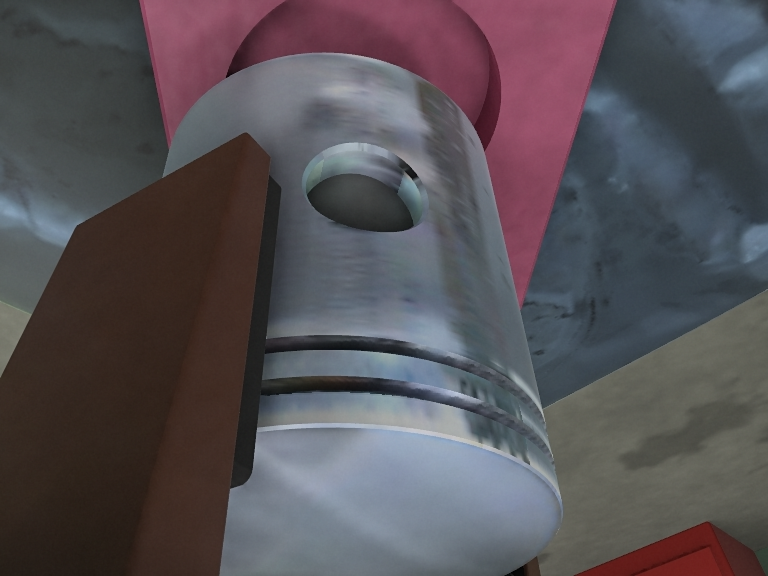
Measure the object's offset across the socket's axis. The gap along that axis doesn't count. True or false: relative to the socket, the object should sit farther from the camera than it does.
True
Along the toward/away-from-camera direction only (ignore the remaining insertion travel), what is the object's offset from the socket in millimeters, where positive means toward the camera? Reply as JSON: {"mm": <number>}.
{"mm": 1.6}
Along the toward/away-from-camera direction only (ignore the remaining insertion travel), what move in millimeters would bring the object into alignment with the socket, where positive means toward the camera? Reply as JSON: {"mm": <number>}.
{"mm": -1.6}
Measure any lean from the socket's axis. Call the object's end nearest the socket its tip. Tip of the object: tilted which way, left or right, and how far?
5° to the right
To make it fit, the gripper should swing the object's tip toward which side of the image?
Left
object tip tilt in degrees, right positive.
5
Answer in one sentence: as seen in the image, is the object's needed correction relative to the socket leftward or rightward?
Its needed correction is rightward.
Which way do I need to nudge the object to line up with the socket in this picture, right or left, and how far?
Right, 8.9 mm
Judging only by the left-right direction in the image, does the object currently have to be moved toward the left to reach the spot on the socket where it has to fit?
No
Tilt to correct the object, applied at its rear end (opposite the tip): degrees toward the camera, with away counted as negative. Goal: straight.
2°
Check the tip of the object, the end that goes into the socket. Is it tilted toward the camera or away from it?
Toward the camera
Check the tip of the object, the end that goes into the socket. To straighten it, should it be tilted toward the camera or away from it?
Away from it
